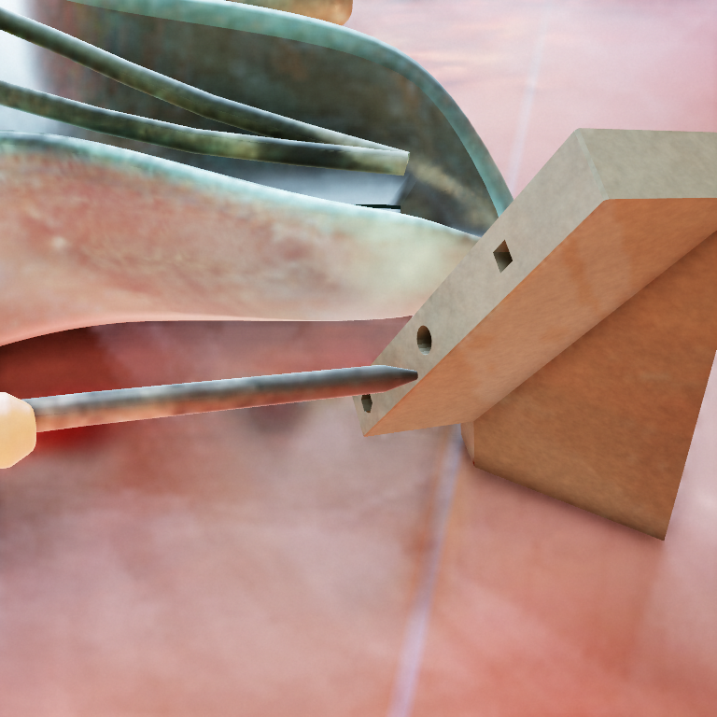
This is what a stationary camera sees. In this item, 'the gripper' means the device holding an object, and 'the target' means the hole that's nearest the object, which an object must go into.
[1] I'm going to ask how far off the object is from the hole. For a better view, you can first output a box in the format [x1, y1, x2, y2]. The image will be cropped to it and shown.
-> [290, 250, 520, 480]
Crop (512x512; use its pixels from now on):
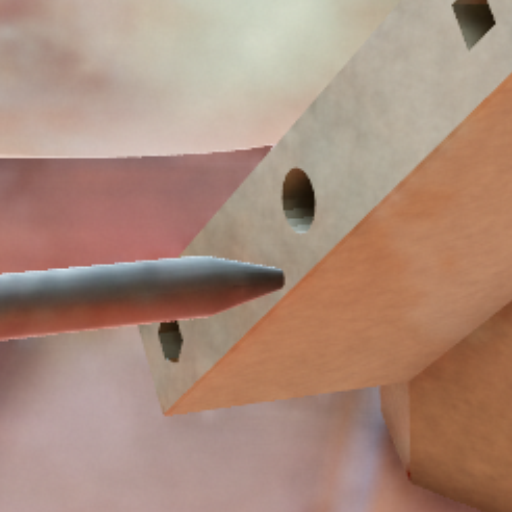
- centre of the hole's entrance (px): (298, 200)
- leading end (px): (279, 278)
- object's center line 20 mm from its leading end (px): (86, 296)
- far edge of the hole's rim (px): (282, 202)
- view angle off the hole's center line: 60°
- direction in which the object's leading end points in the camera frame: [0.88, -0.07, 0.48]
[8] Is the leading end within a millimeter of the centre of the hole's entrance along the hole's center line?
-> no
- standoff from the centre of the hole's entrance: 4 mm
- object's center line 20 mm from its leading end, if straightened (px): (81, 301)
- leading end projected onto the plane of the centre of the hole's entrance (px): (320, 274)
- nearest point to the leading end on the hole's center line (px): (257, 204)
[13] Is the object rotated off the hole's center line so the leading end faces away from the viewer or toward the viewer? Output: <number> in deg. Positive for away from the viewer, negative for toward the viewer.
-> +3
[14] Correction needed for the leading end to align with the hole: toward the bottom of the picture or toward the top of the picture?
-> up
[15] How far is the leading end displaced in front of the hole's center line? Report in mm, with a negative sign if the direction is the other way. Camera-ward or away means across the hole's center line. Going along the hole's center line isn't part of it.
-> +3
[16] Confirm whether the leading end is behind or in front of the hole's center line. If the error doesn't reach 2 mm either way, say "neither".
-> in front
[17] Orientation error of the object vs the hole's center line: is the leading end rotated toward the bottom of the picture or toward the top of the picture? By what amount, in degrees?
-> down, 1°
